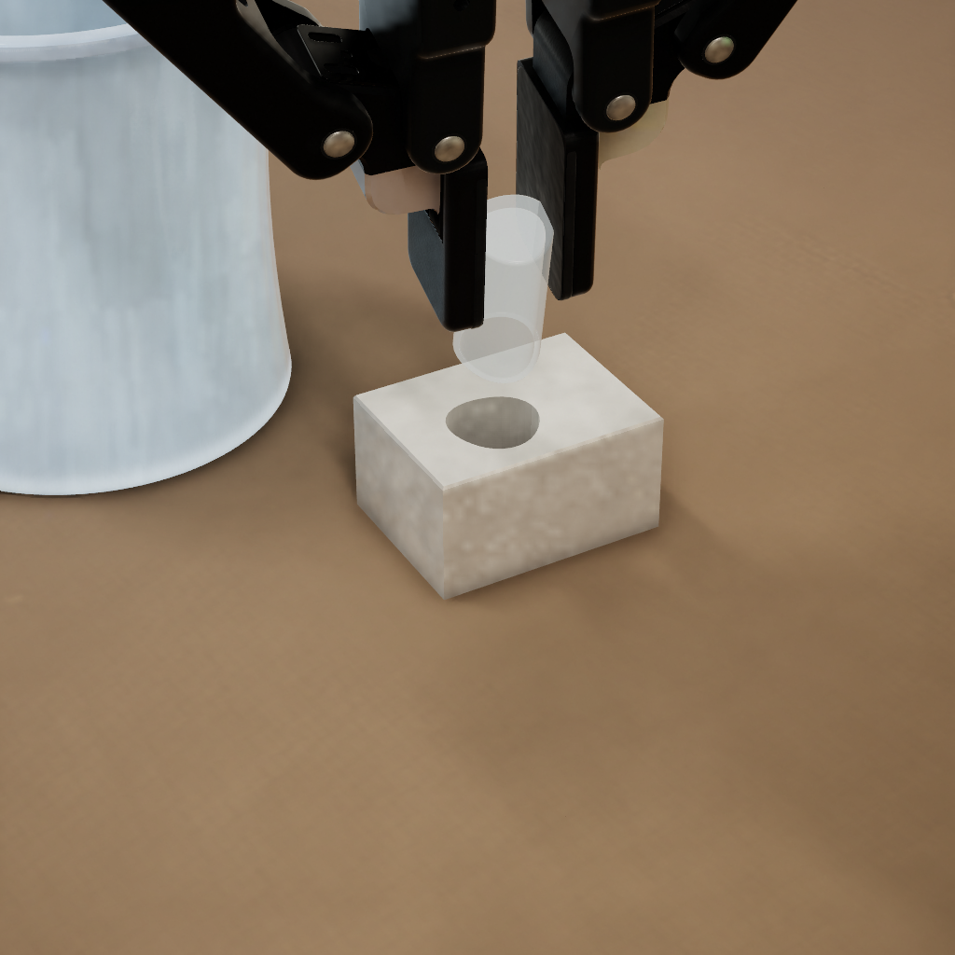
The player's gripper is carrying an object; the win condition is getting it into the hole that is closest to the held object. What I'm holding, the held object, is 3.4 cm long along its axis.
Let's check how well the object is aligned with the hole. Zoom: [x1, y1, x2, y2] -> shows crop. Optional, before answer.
[220, 80, 700, 560]
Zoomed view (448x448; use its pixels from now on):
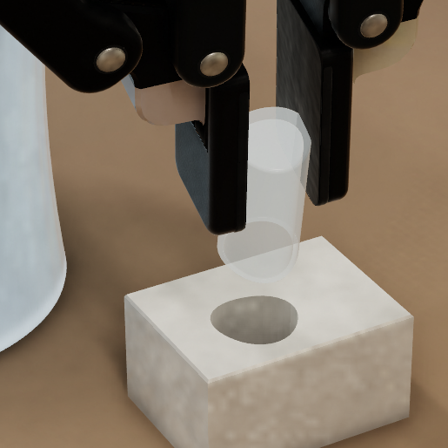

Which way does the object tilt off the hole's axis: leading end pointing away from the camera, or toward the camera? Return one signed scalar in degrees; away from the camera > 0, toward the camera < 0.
+23

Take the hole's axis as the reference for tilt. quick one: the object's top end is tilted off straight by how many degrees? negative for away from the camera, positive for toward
+23°

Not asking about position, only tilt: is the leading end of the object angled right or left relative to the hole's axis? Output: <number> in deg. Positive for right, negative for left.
-4

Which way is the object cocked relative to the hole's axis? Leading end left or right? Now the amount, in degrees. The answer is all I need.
Left, 4°

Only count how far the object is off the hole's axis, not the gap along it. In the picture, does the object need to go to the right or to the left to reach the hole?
It needs to go to the left.

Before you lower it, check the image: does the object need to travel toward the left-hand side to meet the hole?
Yes

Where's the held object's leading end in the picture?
[259, 249]

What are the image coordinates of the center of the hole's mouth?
[255, 319]

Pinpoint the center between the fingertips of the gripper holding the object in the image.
[262, 185]

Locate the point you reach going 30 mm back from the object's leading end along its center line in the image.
[270, 151]

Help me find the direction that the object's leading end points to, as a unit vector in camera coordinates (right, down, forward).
[-0.06, 0.54, 0.84]

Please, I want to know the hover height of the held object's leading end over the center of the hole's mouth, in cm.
1.6 cm

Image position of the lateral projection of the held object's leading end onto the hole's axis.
[255, 248]

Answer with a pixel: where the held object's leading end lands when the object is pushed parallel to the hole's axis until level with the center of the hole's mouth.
[259, 319]

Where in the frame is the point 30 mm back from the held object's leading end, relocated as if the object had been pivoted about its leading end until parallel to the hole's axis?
[259, 109]

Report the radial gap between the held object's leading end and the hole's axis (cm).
0.1 cm
